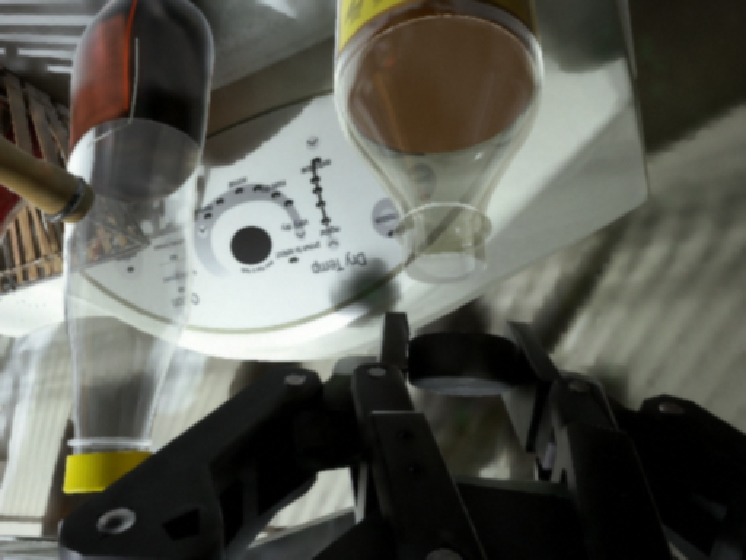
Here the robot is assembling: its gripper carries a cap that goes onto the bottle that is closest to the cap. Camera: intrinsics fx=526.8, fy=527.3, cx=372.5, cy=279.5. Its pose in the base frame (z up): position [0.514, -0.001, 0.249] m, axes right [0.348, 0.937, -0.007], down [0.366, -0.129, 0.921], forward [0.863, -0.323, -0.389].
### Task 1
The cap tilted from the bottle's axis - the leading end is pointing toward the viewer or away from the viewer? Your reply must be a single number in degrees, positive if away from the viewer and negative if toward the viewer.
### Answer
-0.8
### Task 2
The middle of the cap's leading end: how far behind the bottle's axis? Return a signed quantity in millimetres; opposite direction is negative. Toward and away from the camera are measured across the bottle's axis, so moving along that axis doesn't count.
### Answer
4.8
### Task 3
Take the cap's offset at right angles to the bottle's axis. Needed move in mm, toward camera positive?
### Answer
4.8 mm
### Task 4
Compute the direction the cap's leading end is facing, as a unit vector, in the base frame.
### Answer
[0.00, 0.07, -1.00]
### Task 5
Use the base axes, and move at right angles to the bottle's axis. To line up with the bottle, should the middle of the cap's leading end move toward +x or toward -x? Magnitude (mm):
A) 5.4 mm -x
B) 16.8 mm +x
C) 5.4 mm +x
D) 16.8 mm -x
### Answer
A
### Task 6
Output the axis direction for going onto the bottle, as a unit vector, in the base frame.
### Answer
[0.00, 0.00, -1.00]
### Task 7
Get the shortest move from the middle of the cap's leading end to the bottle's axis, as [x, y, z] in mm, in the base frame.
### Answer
[-5.4, -2.6, 0.0]
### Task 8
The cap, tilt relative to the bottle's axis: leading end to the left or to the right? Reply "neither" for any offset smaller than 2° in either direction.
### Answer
Right
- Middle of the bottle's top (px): (444, 269)
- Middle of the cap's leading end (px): (461, 345)
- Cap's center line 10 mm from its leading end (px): (461, 380)
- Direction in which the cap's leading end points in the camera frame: [0.08, -0.93, 0.36]
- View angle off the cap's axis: 75.2°
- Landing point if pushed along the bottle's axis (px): (457, 275)
